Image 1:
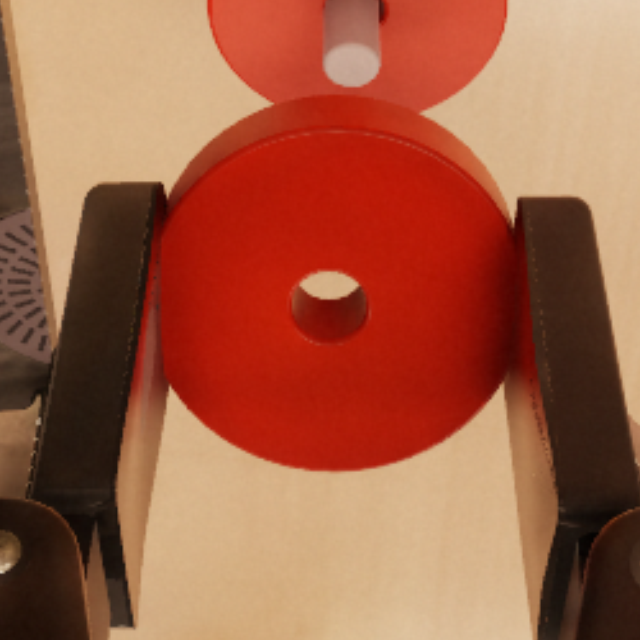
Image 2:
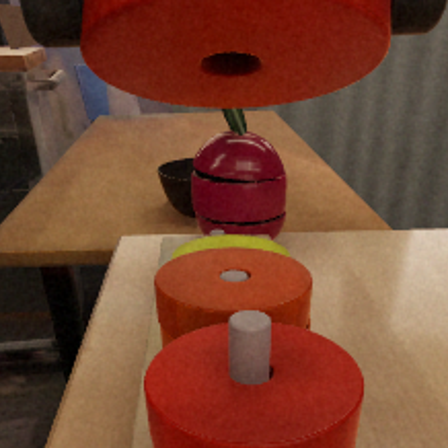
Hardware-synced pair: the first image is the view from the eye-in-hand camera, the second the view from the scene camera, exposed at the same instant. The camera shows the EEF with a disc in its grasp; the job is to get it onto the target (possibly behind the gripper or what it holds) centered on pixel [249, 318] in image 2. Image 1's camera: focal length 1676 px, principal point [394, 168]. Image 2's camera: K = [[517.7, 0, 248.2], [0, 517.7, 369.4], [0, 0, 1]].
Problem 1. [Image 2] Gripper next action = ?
Swing the disc's rear end 2 deg right and 22 deg to the near side, pivoting on its leading end. Shift the disc 2 mm right and 2 mm to the near side. Then push it straight on.
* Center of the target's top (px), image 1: [351, 66]
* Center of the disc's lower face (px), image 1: [336, 264]
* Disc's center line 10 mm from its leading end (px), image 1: [336, 306]
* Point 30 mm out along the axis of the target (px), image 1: [353, 247]
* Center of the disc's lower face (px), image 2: [236, 65]
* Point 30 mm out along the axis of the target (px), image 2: [252, 107]
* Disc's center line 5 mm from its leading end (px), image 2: [234, 20]
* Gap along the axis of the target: 34 mm
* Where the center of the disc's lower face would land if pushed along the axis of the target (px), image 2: [237, 313]
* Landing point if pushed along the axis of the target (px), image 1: [336, 53]
